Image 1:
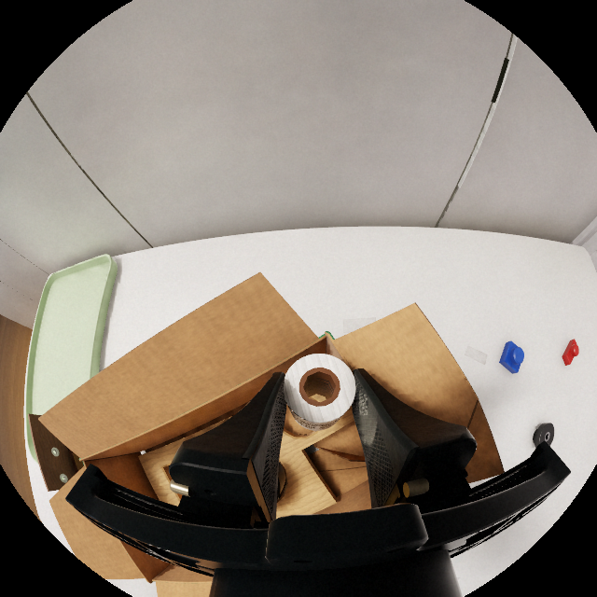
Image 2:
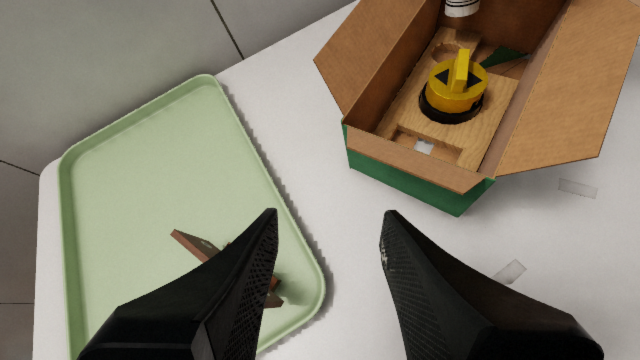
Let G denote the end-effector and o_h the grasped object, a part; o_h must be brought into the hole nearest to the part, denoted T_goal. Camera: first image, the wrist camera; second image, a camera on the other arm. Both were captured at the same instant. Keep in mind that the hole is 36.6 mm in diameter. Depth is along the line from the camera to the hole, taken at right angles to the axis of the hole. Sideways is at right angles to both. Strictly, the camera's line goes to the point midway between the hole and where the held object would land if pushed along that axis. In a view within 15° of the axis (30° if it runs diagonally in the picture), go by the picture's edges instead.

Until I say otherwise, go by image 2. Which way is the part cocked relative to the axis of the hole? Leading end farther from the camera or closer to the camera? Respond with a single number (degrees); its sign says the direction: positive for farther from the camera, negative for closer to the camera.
-12
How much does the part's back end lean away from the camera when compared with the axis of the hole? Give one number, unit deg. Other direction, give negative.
+12
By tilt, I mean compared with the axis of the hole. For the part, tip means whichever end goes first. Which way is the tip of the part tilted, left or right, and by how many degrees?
Right, 9 degrees
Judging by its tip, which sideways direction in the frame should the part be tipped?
Left
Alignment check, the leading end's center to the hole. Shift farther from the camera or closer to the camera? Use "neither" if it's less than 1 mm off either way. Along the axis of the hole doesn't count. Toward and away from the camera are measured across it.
Closer
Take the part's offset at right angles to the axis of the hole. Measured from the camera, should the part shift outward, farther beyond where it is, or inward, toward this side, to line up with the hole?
Inward
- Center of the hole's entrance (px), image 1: (300, 416)
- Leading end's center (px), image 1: (317, 405)
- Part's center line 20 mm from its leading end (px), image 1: (317, 398)
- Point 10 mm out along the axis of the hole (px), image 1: (298, 417)
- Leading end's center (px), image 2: (461, 10)
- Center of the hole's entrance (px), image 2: (447, 53)
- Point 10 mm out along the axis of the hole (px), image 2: (449, 46)
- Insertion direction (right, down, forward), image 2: [0.19, 0.41, 0.89]
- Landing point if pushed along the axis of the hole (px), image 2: (451, 42)
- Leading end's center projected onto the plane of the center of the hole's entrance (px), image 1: (318, 402)
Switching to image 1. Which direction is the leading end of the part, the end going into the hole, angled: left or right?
left
